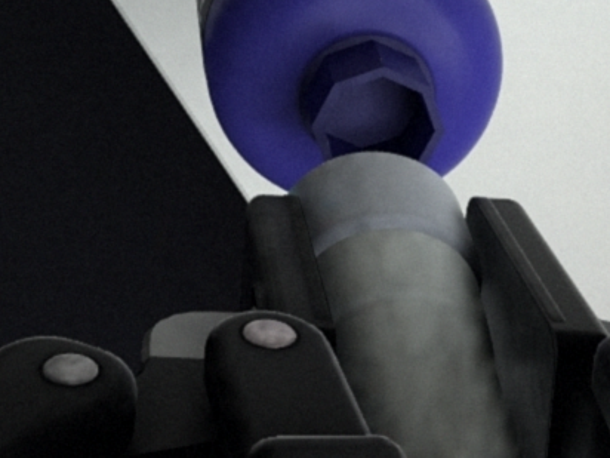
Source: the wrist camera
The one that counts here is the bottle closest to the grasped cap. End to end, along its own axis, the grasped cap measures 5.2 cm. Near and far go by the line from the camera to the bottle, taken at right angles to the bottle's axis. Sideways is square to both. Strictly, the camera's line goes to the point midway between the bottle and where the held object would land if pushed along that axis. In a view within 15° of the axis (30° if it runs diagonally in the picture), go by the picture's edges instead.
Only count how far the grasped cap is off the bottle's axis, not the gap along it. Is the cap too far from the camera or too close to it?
Too far from the camera, by 1 mm.
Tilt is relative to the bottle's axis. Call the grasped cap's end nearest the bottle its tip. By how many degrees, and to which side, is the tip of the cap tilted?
3° to the right
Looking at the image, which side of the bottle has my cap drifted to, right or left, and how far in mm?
Left, 6 mm
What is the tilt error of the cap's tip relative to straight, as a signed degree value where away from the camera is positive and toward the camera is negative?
-5°
